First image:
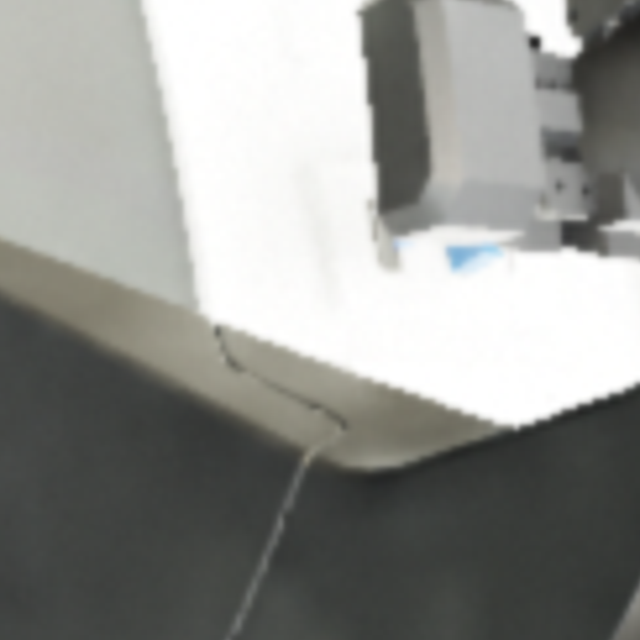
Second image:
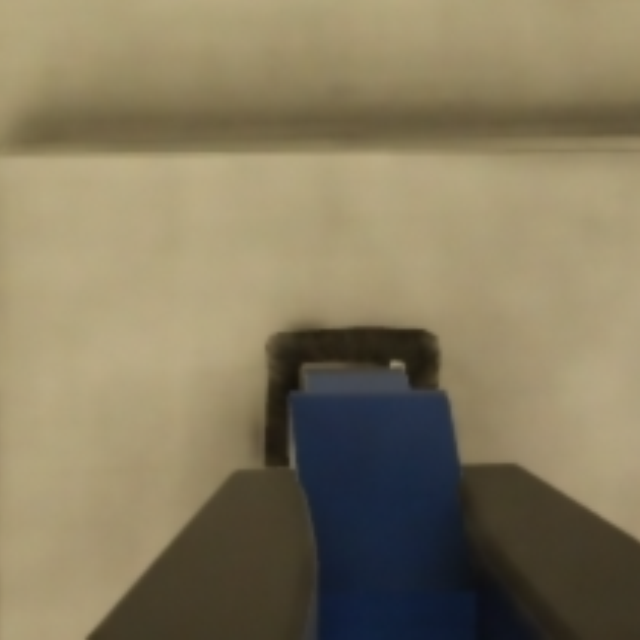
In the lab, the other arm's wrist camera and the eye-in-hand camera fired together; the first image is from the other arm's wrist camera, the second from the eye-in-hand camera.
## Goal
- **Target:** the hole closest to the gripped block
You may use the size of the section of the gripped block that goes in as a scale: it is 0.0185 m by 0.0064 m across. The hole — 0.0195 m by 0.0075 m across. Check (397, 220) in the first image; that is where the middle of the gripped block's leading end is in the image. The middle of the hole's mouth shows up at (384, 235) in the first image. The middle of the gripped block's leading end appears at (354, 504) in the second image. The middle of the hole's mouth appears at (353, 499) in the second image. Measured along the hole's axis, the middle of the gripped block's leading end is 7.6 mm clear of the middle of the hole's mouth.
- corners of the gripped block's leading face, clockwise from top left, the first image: (385, 191), (398, 193), (408, 249), (395, 248)
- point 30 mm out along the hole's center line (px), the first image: (442, 196)
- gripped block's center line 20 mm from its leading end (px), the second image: (383, 630)
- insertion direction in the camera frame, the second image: [-0.01, -0.06, 1.00]
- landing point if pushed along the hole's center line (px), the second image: (345, 473)
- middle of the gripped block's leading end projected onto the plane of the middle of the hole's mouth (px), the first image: (382, 230)
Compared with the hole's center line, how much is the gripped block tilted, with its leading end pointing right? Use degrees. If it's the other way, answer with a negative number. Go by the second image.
1
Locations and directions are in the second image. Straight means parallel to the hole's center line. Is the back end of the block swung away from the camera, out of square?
Yes
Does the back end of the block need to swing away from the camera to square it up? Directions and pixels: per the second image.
No
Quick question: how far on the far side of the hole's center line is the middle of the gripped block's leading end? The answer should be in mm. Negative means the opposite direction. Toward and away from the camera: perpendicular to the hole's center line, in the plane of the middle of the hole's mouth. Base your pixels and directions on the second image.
-1.9
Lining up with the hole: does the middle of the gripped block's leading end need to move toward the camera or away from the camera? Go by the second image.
away
